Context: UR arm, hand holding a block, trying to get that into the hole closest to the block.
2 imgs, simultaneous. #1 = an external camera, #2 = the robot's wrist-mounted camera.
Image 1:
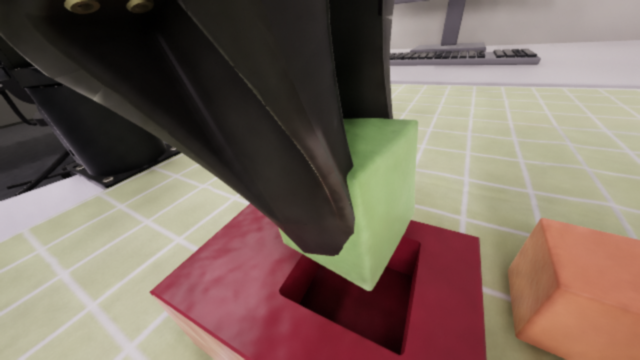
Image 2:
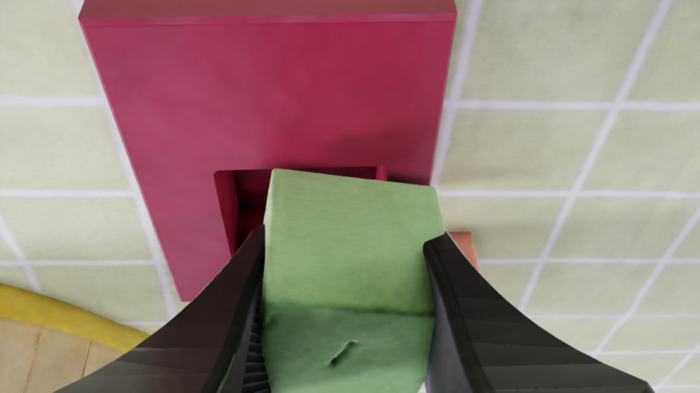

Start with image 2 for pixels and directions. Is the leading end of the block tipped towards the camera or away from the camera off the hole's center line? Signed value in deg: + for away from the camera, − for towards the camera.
5
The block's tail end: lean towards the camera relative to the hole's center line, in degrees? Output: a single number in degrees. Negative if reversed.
5
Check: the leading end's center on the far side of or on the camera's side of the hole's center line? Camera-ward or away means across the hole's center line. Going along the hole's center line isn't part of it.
camera's side
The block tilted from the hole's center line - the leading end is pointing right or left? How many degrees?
1° right
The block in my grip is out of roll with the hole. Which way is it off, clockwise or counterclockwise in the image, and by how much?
Clockwise, by 11°.
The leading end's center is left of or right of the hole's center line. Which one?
right
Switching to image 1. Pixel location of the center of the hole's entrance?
(355, 265)
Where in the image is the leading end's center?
(349, 227)
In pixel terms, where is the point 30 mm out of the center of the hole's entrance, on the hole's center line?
(356, 193)
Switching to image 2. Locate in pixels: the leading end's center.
(340, 231)
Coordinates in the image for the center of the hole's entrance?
(304, 221)
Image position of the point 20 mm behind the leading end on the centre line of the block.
(342, 303)
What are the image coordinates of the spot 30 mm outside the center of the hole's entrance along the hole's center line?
(303, 332)
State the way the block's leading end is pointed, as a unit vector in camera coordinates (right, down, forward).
[-0.02, -0.70, 0.71]
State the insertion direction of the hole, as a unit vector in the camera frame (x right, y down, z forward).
[-0.04, -0.76, 0.64]
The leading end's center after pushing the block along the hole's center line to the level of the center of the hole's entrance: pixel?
(340, 206)
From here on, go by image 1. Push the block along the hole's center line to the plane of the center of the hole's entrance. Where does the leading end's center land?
(350, 241)
